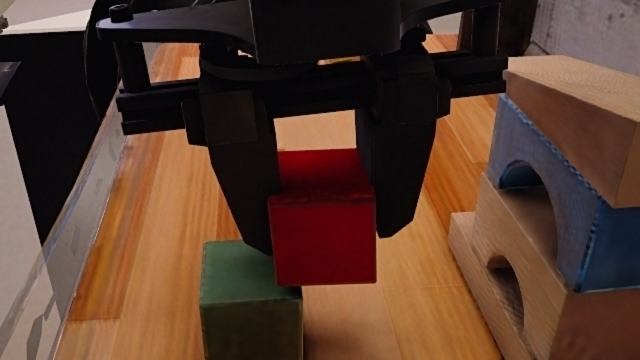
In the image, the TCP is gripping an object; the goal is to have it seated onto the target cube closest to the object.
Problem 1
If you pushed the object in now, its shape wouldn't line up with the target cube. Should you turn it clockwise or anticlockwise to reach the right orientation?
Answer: Turn it anticlockwise.
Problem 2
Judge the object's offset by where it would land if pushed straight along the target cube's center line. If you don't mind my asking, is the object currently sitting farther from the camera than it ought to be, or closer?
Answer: farther
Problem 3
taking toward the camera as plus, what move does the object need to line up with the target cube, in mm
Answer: +1.4 mm
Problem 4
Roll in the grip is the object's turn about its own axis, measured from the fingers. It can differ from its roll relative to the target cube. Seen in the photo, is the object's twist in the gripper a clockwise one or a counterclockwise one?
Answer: It's a clockwise twist.
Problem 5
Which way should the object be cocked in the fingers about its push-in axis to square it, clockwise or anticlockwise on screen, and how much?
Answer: anticlockwise, 8°
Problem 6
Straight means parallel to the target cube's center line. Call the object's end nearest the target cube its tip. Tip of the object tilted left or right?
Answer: Right
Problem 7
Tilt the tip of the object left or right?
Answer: Left
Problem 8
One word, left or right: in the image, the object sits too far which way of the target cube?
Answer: right
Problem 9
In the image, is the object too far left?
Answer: No
